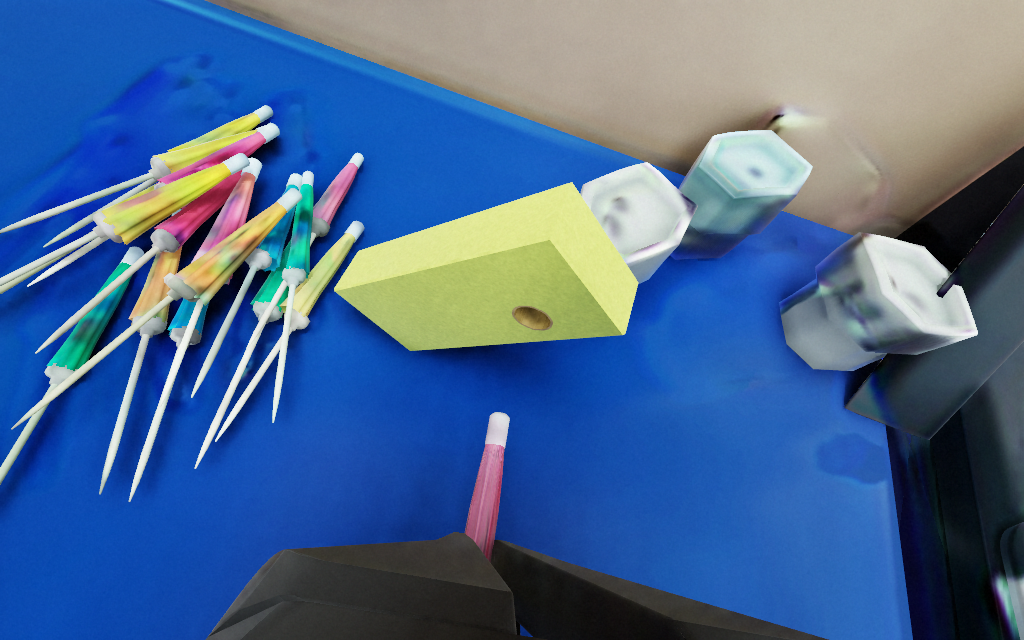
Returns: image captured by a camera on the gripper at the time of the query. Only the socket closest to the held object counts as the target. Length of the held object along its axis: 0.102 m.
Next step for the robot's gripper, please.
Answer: Tilt the held object's tail end 10° left, pivoting on its leading end. Then slide it straight in.
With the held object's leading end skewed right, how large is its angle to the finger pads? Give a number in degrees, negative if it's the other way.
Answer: 0
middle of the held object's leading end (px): (500, 413)
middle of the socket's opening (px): (532, 318)
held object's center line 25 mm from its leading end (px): (482, 519)
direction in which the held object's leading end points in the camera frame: [0.16, -0.87, 0.46]
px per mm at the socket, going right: 3.6
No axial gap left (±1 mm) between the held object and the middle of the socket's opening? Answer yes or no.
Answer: no
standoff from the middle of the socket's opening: 29.1 mm
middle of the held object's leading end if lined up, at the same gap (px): (496, 412)
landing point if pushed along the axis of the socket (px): (535, 319)
